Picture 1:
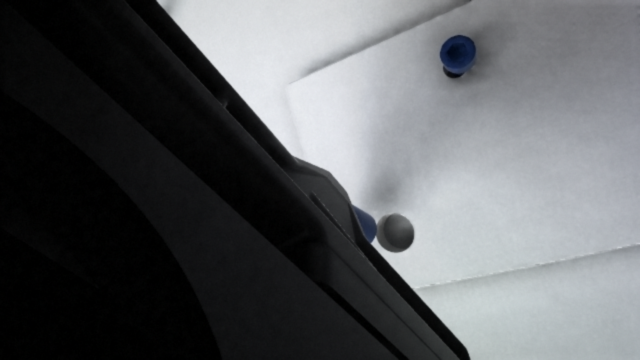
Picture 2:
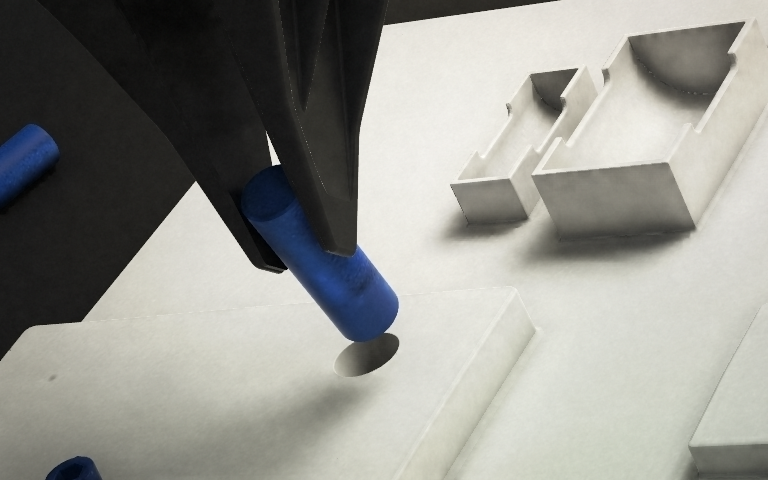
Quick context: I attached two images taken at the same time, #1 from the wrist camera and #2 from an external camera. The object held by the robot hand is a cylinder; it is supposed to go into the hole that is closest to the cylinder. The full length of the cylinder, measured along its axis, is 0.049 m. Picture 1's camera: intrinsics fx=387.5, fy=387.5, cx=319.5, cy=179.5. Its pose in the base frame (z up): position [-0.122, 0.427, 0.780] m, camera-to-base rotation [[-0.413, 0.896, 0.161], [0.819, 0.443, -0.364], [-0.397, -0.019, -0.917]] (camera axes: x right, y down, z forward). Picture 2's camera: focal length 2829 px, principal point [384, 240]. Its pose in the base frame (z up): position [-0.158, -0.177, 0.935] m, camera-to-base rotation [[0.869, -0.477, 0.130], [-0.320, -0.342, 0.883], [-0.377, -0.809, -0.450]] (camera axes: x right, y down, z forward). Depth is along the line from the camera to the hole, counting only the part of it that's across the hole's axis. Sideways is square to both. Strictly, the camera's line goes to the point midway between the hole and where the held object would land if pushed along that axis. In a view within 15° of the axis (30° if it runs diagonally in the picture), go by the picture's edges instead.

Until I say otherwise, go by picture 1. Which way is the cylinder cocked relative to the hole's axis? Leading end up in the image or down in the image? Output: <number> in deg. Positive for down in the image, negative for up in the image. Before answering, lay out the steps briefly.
Leading end at [359, 230]
10 mm back along its center line: [347, 225]
If it were straight, that would be at [351, 233]
The difference has a component of 9.1 px up in the image
At about 2.64 px/mm, that's 9.1 / 2.64 = 3.4 mm
Its back end leans asin(3.4 / 10) = 20° that way, so its leading end points down in the image
Answer: 20
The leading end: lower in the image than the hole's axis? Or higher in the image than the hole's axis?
Higher
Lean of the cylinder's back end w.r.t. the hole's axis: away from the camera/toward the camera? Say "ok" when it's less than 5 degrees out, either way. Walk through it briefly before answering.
Leading end at [359, 230]
10 mm back along its center line: [347, 225]
If it were straight, that would be at [351, 233]
The difference has a component of 0.7 px away from the camera
At about 2.46 px/mm, that's 0.7 / 2.46 = 0.3 mm
Its back end leans asin(0.3 / 10) = 2° that way, so its leading end points toward the camera
Answer: ok
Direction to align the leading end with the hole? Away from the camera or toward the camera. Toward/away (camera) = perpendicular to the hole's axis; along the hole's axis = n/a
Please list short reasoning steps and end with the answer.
Picture 1: leading end at [359, 230], hole at [394, 232]
Picture 2: leading end at [369, 314], hole at [366, 354]
Let g be the gap along the axis, d the offset away from picture 1's camera, and s the offset downward in picture 1
s ≈ -6.1 mm
In picture 1 it looks 12.3 mm out along the axis: 0.24 g + 0.97 d + 0.07 s = 12.3
In picture 2 it looks 7.9 mm out along the axis: 0.88 g - 0.26 d + 0.4 s = 7.9
Solving: g = 14.6 mm, d = 9.5 mm
Answer: Toward
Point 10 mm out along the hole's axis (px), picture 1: [389, 235]
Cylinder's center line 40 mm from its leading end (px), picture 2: [289, 214]
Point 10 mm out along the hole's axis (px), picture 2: [349, 320]
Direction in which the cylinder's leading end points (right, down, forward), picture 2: [0.44, 0.57, 0.70]
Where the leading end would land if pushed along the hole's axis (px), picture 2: [393, 364]
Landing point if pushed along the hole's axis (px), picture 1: [369, 227]
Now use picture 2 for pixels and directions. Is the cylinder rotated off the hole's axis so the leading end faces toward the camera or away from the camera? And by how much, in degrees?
Away, 18 degrees
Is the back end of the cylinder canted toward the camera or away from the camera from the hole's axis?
Toward
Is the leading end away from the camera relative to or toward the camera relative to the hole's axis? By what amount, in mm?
Toward, 10.3 mm
